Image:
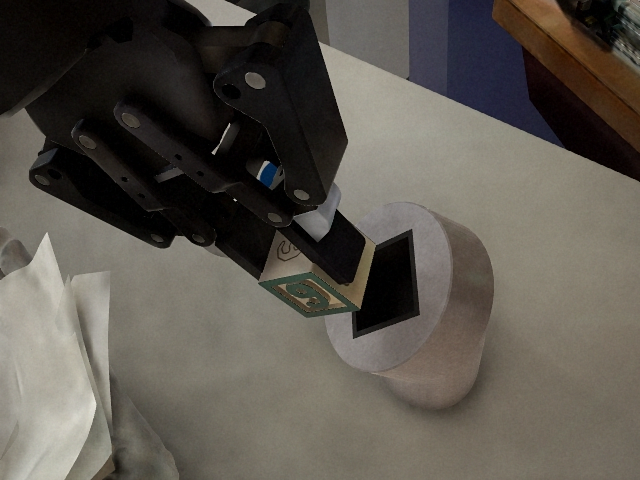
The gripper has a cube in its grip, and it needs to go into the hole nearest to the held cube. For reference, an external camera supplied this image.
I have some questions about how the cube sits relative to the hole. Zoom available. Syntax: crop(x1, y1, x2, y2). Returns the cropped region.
crop(280, 220, 470, 410)
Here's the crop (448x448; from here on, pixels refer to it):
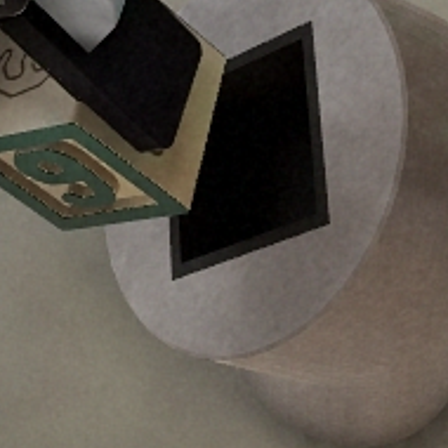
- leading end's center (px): (145, 146)
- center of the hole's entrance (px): (240, 152)
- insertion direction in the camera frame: [0.74, 0.28, 0.61]
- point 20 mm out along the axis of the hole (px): (162, 124)
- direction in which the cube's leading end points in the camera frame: [0.64, 0.52, 0.57]
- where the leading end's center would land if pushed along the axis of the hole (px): (231, 175)
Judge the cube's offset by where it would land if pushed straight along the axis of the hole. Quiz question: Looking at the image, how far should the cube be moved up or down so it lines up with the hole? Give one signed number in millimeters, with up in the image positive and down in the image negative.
+4.5 mm
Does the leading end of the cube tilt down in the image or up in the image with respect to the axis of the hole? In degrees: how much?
down, 15°
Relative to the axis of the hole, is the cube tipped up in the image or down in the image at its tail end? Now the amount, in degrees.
up, 15°
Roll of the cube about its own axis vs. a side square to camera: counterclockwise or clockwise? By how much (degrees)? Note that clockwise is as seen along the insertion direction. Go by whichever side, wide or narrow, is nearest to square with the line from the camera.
counterclockwise, 34°
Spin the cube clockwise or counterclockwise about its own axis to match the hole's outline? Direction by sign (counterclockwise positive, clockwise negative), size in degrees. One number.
8
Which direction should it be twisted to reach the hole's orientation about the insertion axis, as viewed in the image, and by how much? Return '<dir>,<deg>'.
counterclockwise,8
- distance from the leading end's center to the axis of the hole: 4.5 mm
